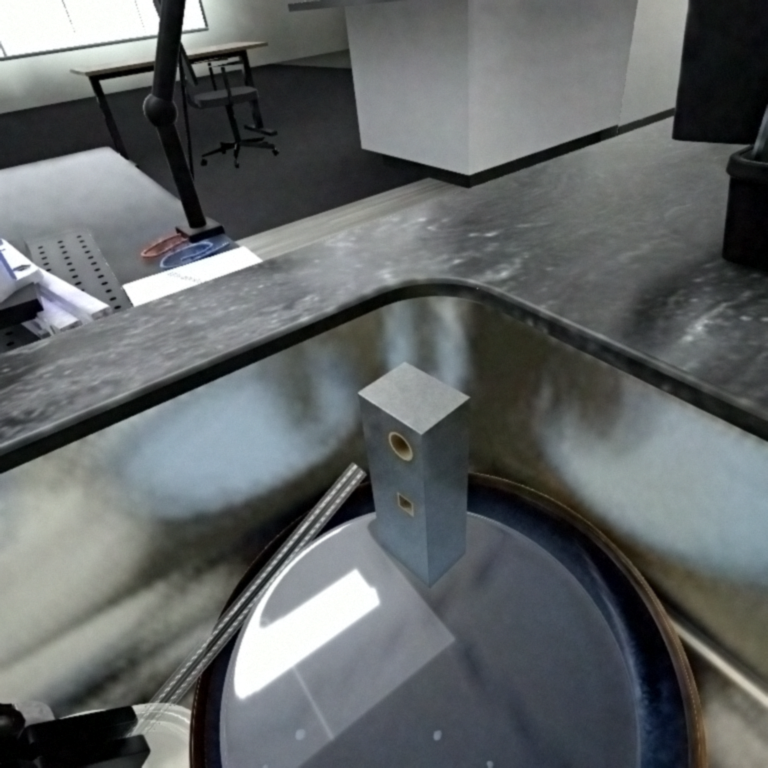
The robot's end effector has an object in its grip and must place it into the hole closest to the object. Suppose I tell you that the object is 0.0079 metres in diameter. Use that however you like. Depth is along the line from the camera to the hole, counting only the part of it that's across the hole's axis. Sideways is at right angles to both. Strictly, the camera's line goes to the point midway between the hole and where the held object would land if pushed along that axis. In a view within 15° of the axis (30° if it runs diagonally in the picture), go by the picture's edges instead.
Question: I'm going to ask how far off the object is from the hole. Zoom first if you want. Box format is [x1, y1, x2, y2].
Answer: [310, 410, 450, 550]
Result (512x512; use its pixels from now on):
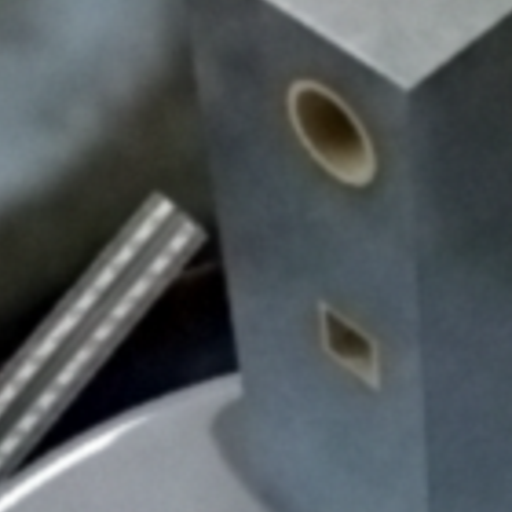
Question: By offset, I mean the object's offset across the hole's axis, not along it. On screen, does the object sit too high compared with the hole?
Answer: Yes
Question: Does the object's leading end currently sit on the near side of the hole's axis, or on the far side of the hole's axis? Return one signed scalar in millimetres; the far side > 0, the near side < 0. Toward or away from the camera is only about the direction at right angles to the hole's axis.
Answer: 7
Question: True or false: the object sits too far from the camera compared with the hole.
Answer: True
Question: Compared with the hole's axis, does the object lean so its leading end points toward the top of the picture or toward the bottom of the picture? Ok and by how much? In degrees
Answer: up, 13°
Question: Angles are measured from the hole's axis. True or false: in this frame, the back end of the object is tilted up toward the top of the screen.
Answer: False
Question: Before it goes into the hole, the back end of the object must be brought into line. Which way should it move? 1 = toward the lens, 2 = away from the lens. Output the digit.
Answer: 1
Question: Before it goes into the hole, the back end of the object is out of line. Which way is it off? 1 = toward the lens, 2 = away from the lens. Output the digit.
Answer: 2
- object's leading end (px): (181,213)
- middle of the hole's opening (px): (330,132)
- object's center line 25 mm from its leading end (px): (35,387)
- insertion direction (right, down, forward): [0.72, -0.48, 0.50]
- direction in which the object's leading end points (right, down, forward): [0.64, -0.73, 0.23]
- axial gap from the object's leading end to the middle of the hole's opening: 18 mm
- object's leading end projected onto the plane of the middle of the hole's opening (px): (294,128)
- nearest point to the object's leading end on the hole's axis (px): (215,220)
